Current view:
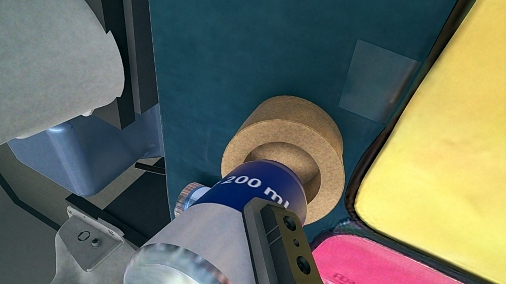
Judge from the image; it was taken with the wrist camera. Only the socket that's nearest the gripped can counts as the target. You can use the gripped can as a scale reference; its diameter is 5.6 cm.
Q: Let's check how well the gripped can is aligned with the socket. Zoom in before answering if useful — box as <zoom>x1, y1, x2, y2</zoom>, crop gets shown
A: <zoom>170, 64, 390, 284</zoom>
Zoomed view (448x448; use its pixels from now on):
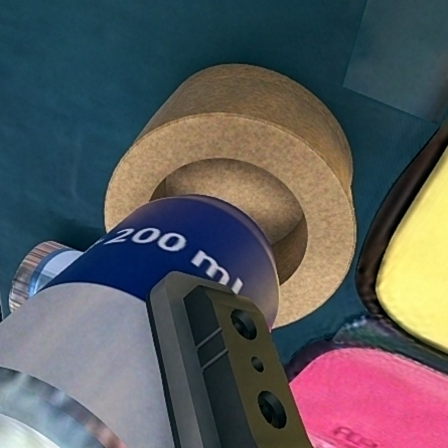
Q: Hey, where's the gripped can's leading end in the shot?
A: [202, 263]
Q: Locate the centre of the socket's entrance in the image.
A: [224, 232]
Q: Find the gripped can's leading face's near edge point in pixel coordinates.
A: [221, 199]
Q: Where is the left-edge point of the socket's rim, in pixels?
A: [146, 210]
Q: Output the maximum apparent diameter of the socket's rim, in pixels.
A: 164 px
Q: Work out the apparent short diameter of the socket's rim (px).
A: 138 px
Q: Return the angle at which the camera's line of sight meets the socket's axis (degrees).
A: 32°
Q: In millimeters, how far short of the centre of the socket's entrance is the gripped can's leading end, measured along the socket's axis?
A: 14.4 mm
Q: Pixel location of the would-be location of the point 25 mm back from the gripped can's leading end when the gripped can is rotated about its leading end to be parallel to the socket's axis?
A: [188, 312]
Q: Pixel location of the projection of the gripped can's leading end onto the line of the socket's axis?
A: [218, 255]
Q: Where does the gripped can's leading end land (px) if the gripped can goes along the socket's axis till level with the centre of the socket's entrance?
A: [209, 240]
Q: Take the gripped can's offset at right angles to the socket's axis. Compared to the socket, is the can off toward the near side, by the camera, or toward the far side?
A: Toward the far side, 5.0 mm.
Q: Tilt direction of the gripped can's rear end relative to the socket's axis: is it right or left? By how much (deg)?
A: left, 11°
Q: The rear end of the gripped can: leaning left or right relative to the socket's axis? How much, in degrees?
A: left, 11°
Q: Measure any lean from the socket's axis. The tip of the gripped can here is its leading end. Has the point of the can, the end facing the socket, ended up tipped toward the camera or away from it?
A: Away from it
